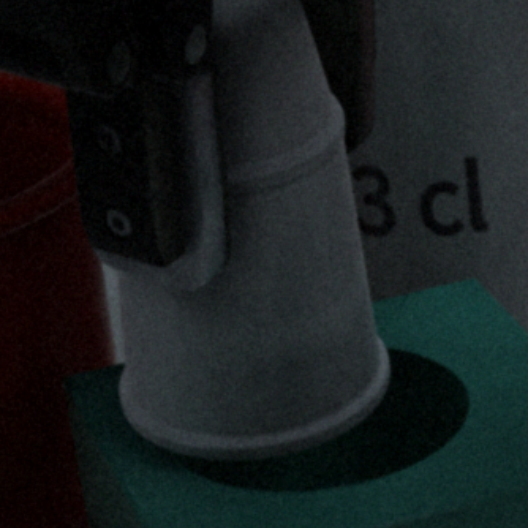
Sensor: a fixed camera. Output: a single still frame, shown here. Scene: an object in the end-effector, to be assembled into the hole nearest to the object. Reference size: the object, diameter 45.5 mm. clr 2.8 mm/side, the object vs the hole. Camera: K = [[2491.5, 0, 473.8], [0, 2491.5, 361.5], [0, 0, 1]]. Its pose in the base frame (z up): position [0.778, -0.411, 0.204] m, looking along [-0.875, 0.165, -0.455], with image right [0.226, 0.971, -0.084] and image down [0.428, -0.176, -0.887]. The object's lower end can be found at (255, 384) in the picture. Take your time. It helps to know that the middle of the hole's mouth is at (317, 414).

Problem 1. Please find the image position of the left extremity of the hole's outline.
(165, 435)
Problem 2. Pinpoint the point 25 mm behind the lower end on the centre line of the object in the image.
(239, 256)
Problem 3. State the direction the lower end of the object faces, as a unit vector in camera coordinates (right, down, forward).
[0.06, 0.84, 0.54]
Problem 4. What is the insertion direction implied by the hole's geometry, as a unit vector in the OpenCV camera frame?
[0.08, 0.89, 0.45]
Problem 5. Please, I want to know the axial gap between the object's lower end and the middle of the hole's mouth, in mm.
4 mm
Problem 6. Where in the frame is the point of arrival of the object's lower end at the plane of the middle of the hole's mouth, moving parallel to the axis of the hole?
(259, 406)
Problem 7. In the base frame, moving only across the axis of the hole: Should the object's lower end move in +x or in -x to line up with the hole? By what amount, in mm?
+x, 7 mm
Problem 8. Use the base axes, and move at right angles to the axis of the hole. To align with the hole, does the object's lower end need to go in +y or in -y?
+y
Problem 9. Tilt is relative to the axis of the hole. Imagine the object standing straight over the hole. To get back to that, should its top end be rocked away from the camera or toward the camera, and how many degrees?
Away from the camera, 6 degrees.
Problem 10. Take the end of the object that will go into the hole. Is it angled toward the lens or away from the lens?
Away from the lens
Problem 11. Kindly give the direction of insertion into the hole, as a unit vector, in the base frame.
[0.00, 0.00, -1.00]
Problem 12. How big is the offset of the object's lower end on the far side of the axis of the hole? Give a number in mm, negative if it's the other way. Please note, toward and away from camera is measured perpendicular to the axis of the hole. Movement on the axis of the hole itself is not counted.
6
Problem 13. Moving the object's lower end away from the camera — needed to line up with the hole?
No
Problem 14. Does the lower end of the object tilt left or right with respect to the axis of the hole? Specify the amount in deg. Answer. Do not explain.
Left, 1°
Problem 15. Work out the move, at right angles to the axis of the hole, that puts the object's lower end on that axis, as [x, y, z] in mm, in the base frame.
[6.5, 9.0, 0.0]
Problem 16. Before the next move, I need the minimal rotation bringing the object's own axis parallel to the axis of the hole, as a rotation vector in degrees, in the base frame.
[0, -6, 0]
